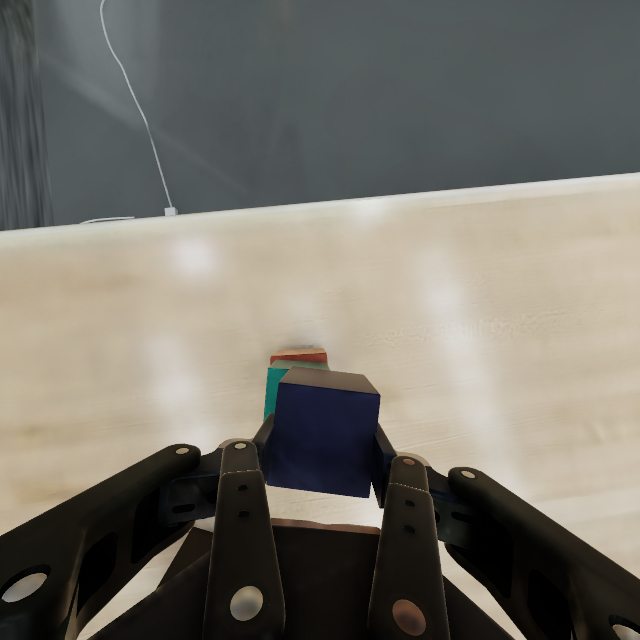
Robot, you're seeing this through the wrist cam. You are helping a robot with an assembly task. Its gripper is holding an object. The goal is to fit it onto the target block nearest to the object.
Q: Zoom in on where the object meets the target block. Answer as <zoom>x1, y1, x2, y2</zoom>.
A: <zoom>220, 320, 400, 500</zoom>
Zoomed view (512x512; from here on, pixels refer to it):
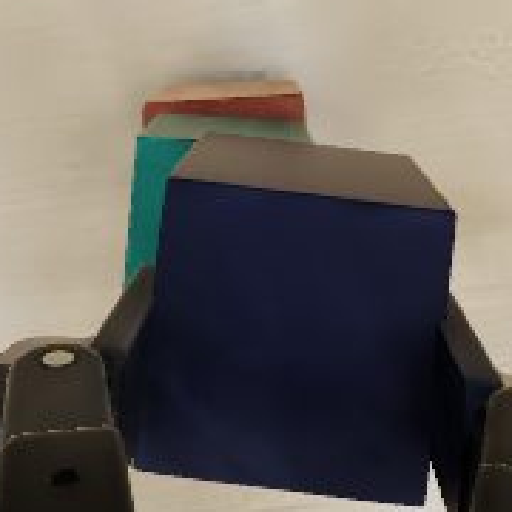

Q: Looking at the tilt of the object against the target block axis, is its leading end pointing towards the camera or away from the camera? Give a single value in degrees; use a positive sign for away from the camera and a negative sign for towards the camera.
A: 0

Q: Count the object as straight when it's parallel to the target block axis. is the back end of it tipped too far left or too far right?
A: left

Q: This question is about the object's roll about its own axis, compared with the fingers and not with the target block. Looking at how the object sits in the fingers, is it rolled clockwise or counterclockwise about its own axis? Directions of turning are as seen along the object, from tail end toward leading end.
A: Clockwise

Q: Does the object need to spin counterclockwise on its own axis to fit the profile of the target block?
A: Yes

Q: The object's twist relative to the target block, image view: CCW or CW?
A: CW

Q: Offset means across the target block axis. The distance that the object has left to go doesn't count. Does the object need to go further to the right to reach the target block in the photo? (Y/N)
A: N

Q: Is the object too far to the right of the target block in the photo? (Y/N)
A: Y

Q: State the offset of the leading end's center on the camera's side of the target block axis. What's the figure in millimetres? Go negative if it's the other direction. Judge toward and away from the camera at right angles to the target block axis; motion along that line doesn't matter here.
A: -3

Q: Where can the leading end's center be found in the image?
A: (294, 246)

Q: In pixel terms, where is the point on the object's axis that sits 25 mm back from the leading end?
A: (295, 285)

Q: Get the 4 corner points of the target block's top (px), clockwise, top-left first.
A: (133, 135), (324, 147), (312, 333), (119, 323)

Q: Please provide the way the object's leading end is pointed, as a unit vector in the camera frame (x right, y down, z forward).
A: [0.01, 0.03, 1.00]

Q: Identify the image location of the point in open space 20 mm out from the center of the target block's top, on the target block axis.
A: (220, 262)

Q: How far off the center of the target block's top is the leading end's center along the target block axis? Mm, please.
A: 4 mm

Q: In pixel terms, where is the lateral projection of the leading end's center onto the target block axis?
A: (222, 239)

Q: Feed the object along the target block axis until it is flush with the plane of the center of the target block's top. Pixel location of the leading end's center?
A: (293, 241)

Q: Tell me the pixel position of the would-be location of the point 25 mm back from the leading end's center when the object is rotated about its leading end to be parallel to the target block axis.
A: (302, 285)
